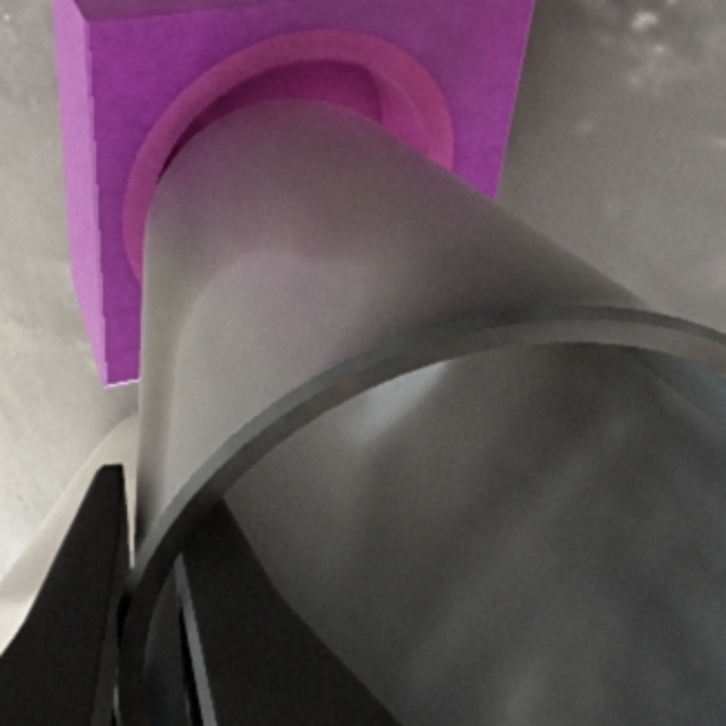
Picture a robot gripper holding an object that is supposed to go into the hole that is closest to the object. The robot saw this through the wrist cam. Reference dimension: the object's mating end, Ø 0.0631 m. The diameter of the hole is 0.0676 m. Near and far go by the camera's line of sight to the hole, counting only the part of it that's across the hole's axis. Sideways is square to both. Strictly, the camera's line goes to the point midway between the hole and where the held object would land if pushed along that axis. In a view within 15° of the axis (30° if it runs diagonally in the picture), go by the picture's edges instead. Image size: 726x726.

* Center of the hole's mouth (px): [295, 196]
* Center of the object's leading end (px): [281, 224]
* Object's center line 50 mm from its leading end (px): [355, 368]
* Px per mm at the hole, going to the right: 4.4
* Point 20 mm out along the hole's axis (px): [334, 246]
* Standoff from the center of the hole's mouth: 10 mm
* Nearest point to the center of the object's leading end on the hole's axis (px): [313, 219]
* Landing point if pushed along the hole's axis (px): [264, 200]
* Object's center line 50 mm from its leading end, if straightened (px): [403, 393]
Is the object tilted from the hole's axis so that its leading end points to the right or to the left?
Right
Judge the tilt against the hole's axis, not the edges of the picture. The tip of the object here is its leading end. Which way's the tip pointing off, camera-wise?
Away from the camera.
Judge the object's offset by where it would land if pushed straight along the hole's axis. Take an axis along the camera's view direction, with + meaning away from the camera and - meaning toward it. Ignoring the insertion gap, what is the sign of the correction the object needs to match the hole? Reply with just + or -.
+
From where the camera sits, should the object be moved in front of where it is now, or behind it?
behind
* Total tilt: 12.5 degrees
